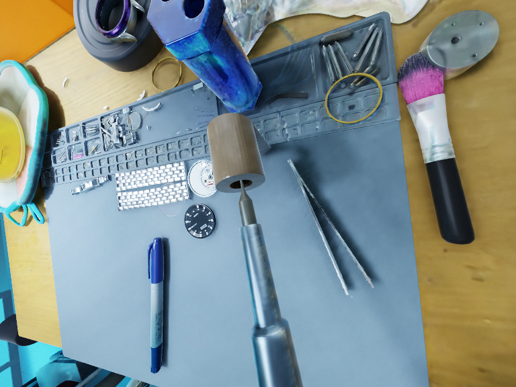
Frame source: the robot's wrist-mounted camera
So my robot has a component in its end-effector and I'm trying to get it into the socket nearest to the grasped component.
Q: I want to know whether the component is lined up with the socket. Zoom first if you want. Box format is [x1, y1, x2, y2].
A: [180, 150, 300, 270]
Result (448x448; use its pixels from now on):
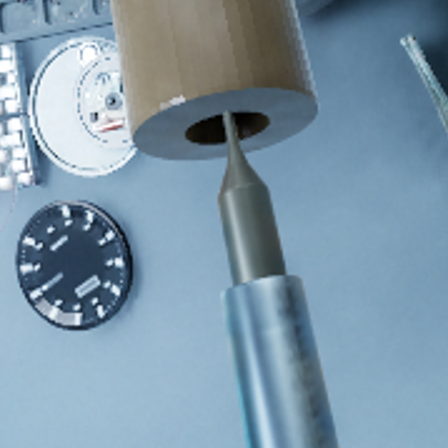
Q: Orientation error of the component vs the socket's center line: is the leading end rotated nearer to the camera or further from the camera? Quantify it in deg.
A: further, 5°
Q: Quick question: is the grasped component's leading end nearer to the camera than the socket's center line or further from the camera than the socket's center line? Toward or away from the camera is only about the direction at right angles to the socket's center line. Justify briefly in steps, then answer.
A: Leading end at (227, 112), socket at (227, 129)
Gap along the axis ≈ 1.7 mm
Pushed straight in, it lands at (224, 97)
Its miss has a component of 31.3 px nearer to the camera
Scale that way ≈ 3.27 px/mm
Offset = 31.3 / 3.27 = 9.6 mm
So: nearer
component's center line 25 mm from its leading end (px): (275, 361)
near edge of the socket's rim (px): (224, 113)
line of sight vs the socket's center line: 70°
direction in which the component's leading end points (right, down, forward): [-0.21, -0.91, 0.36]
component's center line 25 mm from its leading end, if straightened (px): (276, 360)
